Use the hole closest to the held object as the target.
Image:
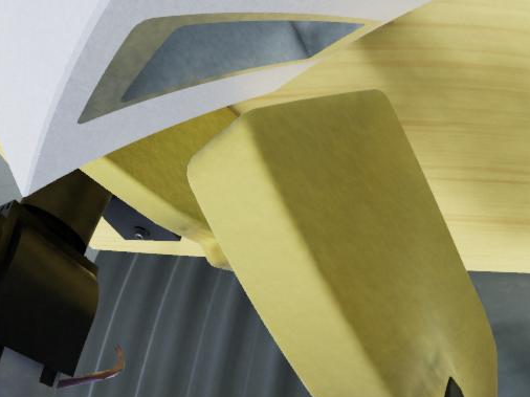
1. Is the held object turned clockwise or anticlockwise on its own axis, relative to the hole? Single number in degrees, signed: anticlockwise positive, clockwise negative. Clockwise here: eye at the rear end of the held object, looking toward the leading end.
-0.8
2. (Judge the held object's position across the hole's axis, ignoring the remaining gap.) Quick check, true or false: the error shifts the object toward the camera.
False
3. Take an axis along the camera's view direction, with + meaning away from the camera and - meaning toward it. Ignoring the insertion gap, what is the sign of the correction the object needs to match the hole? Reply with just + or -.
-
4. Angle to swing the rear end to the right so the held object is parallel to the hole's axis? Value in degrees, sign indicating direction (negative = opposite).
1.2
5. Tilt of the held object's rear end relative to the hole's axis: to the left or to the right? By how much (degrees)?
1.2° left
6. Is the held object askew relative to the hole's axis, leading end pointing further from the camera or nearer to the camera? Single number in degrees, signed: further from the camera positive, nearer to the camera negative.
4.9
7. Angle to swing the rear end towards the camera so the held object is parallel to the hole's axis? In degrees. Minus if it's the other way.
-4.9
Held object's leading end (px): [301, 111]
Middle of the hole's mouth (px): [268, 46]
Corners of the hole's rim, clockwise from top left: [177, 26], [366, 24], [309, 58], [116, 105]
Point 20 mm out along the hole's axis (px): [299, 107]
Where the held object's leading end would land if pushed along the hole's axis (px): [272, 55]
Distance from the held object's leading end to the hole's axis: 11.4 mm
